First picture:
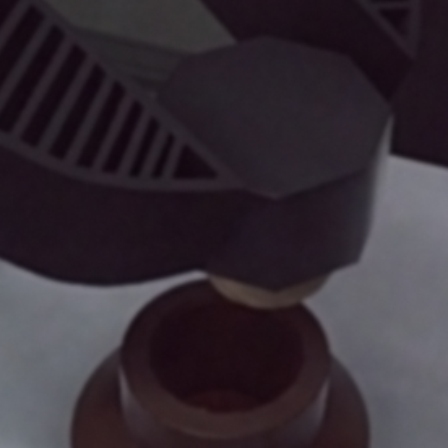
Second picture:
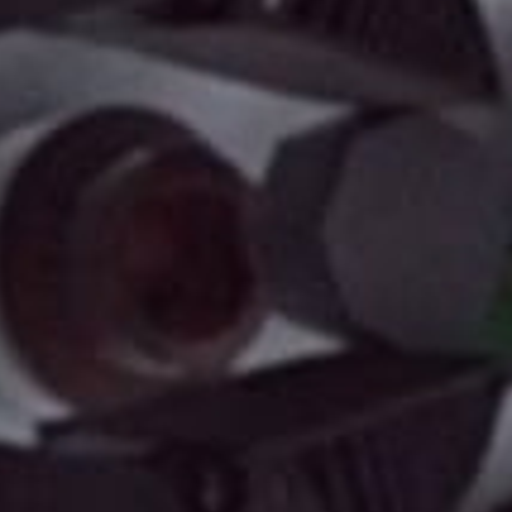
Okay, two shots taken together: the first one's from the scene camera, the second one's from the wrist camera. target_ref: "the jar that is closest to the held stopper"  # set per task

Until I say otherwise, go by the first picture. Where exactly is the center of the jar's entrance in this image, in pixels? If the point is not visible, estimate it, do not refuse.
(226, 350)

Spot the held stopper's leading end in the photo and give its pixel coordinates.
(269, 259)

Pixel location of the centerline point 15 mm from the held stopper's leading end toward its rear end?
(269, 186)

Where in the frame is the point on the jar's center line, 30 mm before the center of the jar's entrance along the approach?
(233, 215)

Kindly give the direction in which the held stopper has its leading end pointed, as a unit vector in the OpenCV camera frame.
[-0.07, 0.69, 0.72]

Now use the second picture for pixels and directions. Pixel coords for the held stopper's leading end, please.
(297, 229)

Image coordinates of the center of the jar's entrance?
(192, 258)

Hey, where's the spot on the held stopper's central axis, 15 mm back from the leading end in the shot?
(358, 229)

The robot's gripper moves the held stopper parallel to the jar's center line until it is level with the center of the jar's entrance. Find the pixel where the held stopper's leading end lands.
(218, 239)

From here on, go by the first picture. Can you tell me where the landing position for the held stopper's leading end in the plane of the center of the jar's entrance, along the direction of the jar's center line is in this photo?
(260, 356)

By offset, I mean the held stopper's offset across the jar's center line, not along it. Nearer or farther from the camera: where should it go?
farther

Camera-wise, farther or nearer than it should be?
Nearer

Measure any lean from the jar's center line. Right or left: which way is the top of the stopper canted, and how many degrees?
Left, 2.9 degrees

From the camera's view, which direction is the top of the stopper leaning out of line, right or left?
Left

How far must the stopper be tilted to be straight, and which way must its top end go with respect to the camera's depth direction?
2.9 degrees, top end away from the camera

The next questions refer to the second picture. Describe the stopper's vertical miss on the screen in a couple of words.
Too far up

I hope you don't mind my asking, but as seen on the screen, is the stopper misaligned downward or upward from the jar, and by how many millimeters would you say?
Upward, 2.5 mm

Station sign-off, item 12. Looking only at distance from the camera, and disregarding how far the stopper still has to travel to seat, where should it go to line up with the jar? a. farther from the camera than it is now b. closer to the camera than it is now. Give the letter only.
b

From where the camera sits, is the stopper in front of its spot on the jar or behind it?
behind
